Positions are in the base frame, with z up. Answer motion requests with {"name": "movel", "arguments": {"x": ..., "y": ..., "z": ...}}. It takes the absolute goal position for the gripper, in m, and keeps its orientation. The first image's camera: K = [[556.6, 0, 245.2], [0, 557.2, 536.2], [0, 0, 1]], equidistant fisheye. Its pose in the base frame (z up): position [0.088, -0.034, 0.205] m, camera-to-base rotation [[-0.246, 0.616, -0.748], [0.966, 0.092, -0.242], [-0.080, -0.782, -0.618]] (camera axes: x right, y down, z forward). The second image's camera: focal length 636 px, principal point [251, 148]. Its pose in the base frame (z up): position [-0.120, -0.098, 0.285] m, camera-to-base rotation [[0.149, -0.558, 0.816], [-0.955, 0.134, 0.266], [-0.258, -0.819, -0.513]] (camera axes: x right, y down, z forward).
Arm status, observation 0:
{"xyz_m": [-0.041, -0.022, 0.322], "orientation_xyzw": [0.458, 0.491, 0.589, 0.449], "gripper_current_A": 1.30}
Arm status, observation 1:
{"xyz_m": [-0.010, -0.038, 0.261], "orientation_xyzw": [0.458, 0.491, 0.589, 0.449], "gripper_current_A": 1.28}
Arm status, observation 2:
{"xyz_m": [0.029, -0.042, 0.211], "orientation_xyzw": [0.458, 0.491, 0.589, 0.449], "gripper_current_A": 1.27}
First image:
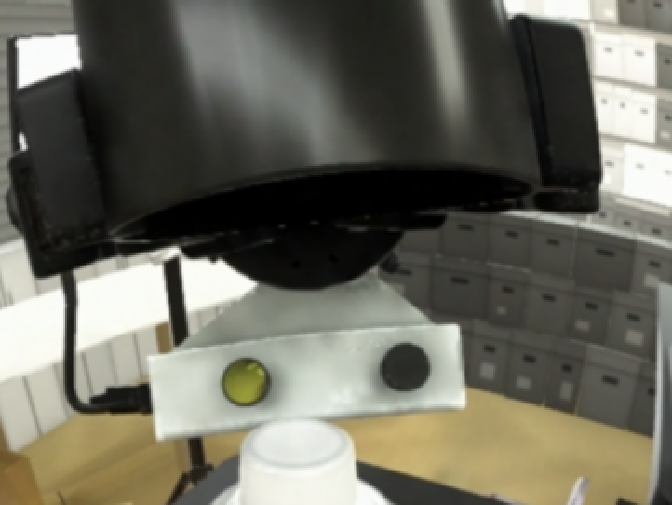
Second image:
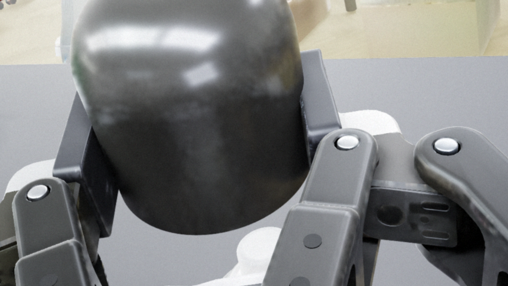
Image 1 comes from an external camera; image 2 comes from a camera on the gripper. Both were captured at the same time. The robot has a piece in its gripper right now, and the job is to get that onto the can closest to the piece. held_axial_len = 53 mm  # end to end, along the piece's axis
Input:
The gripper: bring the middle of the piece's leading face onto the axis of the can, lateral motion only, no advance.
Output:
{"name": "movel", "arguments": {"x": 0.031, "y": -0.046, "z": 0.211}}
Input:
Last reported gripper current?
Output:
1.27 A
